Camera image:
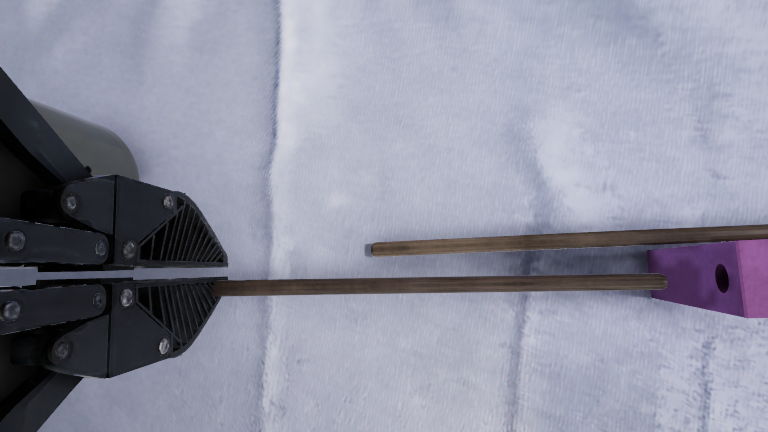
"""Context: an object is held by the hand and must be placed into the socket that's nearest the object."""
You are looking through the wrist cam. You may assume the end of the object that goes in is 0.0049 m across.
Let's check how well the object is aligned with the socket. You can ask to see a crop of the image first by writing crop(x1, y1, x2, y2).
crop(558, 180, 768, 390)
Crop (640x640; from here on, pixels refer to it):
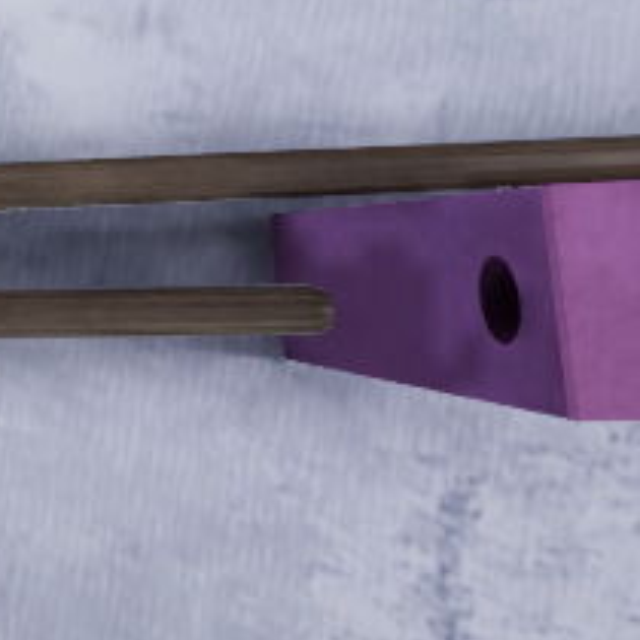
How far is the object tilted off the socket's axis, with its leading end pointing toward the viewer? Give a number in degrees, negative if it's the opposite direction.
6
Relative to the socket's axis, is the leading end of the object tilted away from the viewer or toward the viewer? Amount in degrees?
6° toward
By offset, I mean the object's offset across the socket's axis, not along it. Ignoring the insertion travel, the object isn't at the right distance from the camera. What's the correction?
Bring it closer to the camera.
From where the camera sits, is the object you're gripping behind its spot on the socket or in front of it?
Behind
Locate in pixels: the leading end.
(329, 309)
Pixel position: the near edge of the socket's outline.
(519, 299)
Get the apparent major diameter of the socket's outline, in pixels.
91
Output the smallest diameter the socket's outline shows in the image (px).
39
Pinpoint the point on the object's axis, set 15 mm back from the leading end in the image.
(148, 311)
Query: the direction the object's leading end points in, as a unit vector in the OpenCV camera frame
[0.94, -0.06, -0.34]
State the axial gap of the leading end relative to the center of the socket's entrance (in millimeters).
11.1
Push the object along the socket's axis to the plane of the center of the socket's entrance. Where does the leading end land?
(467, 304)
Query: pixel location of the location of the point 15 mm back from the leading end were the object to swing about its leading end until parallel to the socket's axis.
(151, 314)
